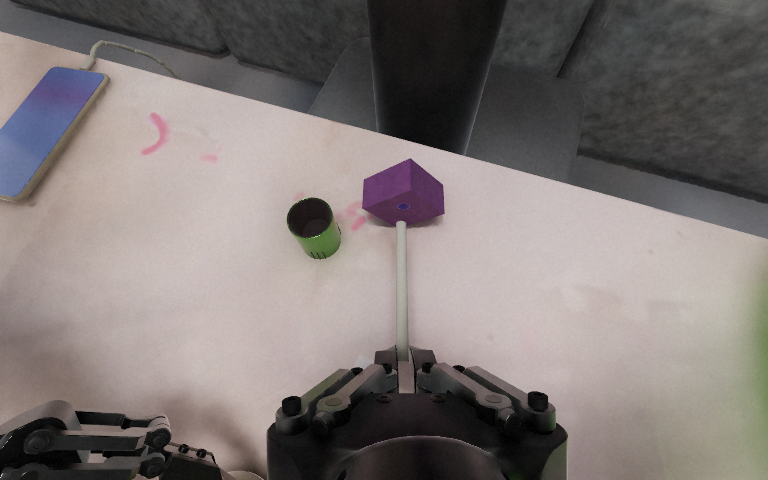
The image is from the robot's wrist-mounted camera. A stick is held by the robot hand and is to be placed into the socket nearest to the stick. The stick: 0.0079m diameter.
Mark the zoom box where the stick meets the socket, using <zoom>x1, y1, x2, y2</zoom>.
<zoom>350, 170, 450, 270</zoom>
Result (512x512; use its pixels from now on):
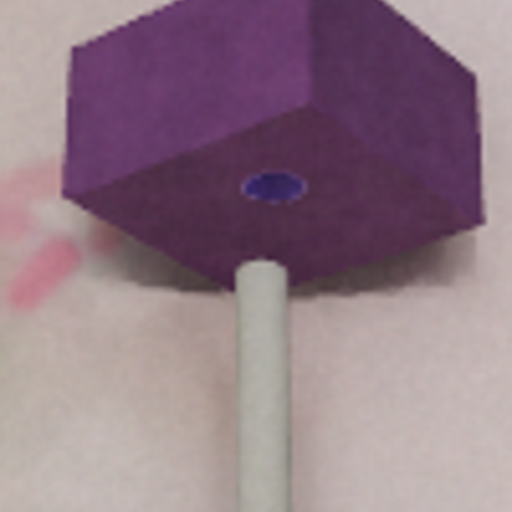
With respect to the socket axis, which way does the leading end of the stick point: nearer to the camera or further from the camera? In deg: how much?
9.3° further
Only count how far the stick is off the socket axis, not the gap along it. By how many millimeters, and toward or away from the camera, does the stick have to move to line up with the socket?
3.2 mm toward the camera.
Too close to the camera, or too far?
Too far.
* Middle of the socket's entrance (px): x=274, y=187
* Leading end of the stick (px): x=261, y=273
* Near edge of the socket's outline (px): x=274, y=172
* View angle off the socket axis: 61.3°
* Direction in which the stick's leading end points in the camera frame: [0.02, -0.84, 0.54]
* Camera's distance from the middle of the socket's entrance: 27.6 cm
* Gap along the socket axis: 12.9 mm
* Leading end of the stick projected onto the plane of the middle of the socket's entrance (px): x=262, y=197
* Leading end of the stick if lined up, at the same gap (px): x=274, y=264
